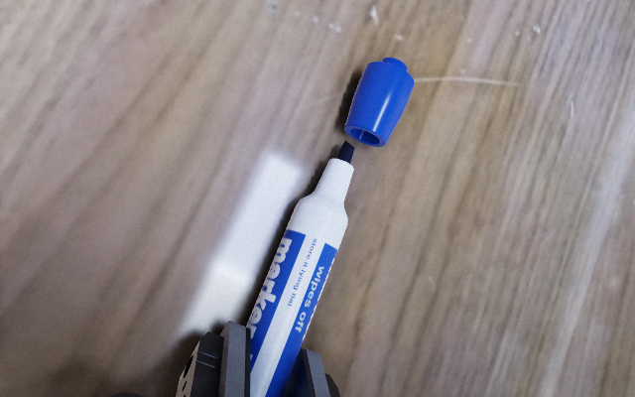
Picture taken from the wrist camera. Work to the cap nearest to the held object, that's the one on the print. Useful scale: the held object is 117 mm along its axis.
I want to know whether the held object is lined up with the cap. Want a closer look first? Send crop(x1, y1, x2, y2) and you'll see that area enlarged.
crop(270, 90, 420, 240)
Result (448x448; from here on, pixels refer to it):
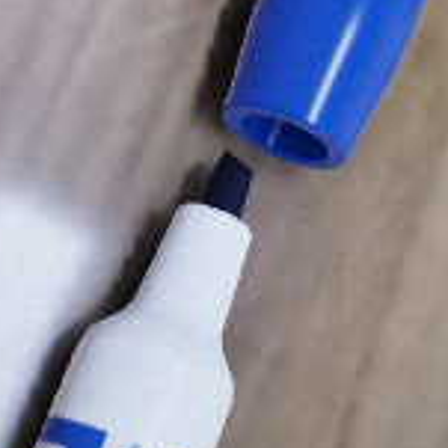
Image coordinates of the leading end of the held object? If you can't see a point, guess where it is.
[236, 150]
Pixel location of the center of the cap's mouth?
[283, 139]
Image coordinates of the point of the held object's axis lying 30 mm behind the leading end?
[139, 393]
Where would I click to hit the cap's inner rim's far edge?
[277, 152]
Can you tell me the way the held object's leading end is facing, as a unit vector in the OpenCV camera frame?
[0.37, -0.91, 0.20]
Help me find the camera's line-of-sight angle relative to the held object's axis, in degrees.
71°
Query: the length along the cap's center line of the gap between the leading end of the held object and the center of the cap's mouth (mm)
2.9 mm
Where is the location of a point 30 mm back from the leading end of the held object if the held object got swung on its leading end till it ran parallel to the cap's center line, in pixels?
[134, 392]
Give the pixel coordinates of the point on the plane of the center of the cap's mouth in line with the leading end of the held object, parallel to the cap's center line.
[246, 127]
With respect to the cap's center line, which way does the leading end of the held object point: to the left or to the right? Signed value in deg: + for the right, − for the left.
-1
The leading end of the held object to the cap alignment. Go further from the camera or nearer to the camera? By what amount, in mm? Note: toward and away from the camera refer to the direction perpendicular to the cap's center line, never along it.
nearer, 1.3 mm
